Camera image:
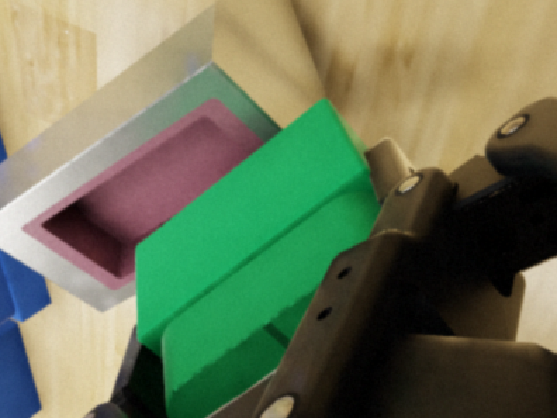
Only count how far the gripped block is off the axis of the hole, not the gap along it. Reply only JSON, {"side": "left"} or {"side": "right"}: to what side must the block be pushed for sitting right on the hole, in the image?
{"side": "left"}
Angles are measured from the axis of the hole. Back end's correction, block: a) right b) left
b
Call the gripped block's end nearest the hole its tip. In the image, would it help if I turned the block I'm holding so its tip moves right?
Yes
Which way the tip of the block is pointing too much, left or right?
It points too much to the left.
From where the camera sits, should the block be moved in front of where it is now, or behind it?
behind
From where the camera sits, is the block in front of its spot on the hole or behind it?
in front
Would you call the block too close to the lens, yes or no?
Yes
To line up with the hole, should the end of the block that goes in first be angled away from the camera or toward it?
toward
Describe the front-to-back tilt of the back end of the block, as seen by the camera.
Leaning toward the camera
